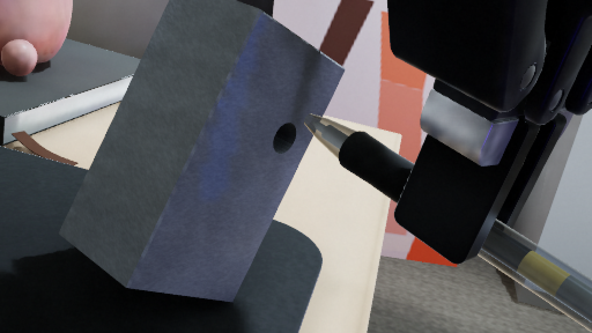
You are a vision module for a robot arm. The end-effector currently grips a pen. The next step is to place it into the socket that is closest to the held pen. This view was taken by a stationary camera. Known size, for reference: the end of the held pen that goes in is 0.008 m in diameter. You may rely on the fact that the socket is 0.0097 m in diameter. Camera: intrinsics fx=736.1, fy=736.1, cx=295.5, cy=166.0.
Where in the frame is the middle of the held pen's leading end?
[308, 119]

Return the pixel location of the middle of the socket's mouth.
[284, 138]

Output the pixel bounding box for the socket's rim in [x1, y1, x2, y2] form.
[273, 122, 296, 153]

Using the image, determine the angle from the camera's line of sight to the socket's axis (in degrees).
52°

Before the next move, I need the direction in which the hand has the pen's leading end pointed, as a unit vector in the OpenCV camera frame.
[-0.69, -0.49, 0.54]

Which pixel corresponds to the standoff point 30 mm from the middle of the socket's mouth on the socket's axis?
[363, 177]

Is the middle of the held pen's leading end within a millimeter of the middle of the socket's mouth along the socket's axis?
no

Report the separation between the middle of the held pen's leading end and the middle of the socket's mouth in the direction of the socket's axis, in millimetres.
7.0 mm

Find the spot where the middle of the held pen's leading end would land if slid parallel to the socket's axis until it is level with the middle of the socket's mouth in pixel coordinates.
[290, 111]

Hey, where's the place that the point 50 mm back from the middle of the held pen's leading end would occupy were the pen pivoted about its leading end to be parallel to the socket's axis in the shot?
[457, 187]

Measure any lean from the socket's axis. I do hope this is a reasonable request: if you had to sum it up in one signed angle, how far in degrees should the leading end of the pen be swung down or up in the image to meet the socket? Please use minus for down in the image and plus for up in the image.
-7°

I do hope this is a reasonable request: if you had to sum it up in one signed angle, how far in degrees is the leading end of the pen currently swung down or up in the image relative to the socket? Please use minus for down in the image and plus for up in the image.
+7°

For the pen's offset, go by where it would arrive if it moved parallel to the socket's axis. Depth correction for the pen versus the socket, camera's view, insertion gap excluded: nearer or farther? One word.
farther

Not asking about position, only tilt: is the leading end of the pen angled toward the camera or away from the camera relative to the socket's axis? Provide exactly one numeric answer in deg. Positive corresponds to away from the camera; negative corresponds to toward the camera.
-3

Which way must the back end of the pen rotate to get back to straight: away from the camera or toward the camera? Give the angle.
Toward the camera, 3°
